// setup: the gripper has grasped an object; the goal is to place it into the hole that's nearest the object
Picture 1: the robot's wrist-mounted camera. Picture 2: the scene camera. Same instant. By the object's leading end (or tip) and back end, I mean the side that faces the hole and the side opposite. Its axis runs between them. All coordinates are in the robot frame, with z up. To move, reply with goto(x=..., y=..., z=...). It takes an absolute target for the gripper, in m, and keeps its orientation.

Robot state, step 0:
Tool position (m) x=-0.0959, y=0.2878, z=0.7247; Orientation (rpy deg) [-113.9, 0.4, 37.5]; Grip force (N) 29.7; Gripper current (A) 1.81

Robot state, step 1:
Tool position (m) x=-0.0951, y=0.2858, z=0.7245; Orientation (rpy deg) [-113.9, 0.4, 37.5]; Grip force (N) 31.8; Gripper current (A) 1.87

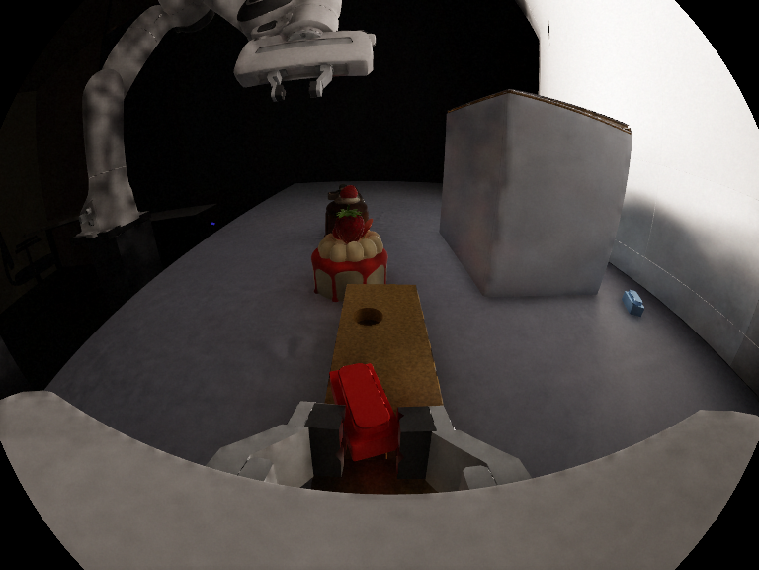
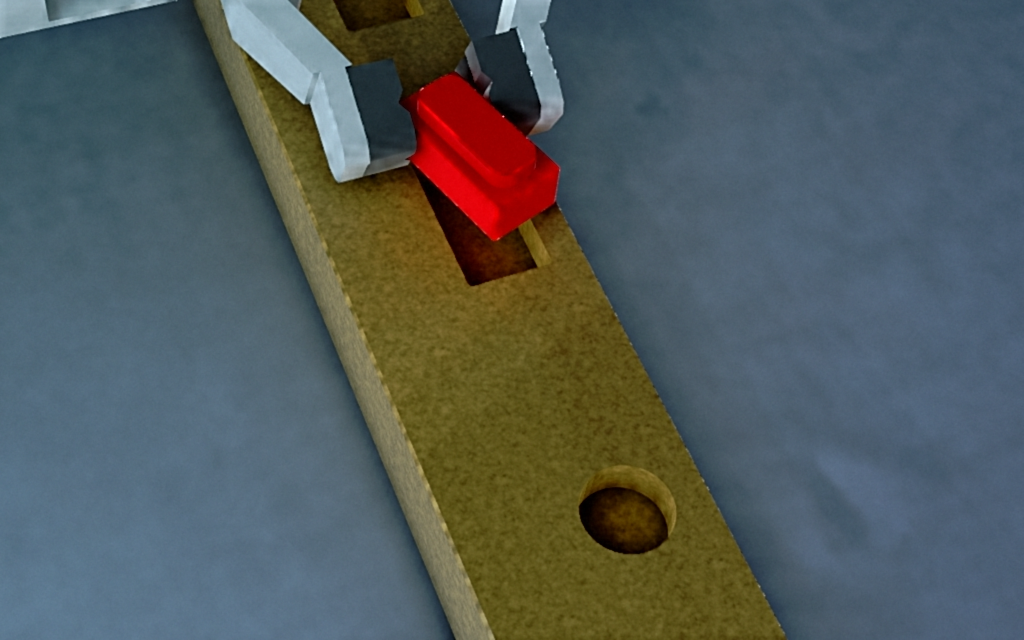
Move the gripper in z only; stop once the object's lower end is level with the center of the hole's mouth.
goto(x=-0.0951, y=0.2858, z=0.7163)
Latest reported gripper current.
1.87 A
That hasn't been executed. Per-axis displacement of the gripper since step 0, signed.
x=0.0008, y=-0.0020, z=-0.0002
